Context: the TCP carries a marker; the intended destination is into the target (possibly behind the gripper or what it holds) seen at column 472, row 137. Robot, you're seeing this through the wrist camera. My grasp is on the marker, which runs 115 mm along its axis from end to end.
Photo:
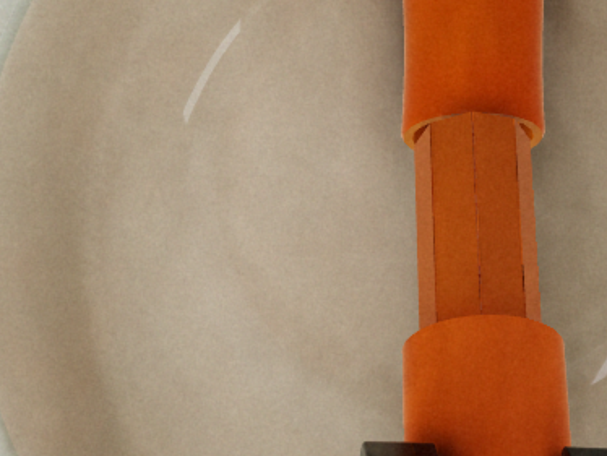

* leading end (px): [471, 143]
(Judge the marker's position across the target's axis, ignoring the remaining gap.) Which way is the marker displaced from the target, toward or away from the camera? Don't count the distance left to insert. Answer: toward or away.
toward
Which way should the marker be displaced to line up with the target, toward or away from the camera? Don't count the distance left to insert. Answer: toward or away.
away
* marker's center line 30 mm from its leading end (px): [482, 374]
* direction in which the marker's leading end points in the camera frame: [0.04, -0.91, 0.41]
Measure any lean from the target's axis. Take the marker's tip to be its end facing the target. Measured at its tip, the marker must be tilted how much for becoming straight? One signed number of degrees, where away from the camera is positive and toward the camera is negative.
-12°
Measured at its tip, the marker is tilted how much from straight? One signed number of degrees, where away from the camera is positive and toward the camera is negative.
+12°
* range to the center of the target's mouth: 20.7 cm
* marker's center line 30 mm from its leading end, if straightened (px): [470, 391]
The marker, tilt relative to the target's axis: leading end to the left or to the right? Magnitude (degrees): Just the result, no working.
left, 2°
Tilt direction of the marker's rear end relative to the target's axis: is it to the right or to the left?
right
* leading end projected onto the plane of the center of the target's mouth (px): [471, 108]
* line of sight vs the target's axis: 70°
